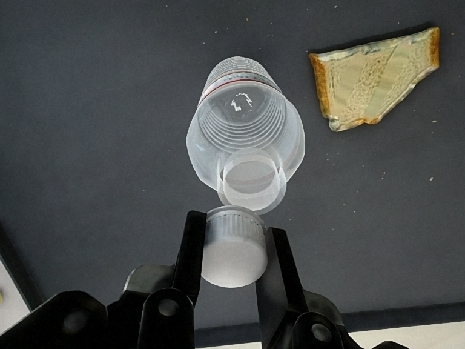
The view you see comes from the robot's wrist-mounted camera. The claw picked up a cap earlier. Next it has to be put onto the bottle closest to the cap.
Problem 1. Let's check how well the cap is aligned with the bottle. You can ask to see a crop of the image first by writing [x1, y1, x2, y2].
[120, 120, 310, 310]
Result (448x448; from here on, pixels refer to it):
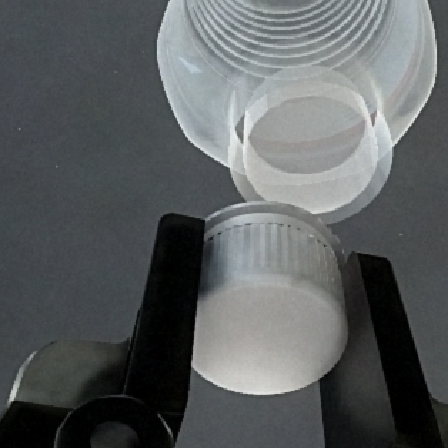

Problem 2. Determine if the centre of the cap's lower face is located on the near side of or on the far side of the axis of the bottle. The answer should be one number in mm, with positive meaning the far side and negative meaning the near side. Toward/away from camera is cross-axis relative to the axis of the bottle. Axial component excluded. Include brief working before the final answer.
Leading end at (262, 265), bottle at (310, 157)
Gap along the axis ≈ 6.1 mm
Pushed straight on, it lands at (262, 244)
Its miss has a component of 83.2 px to the far side
Scale that way ≈ 5.08 px/mm
Offset = 83.2 / 5.08 = 16.4 mm
=> 16.4
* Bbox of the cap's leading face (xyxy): [179, 198, 344, 325]
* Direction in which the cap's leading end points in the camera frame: [-0.01, -0.51, 0.86]
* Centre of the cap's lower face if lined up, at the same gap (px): (313, 176)
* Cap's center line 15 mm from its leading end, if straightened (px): (263, 326)
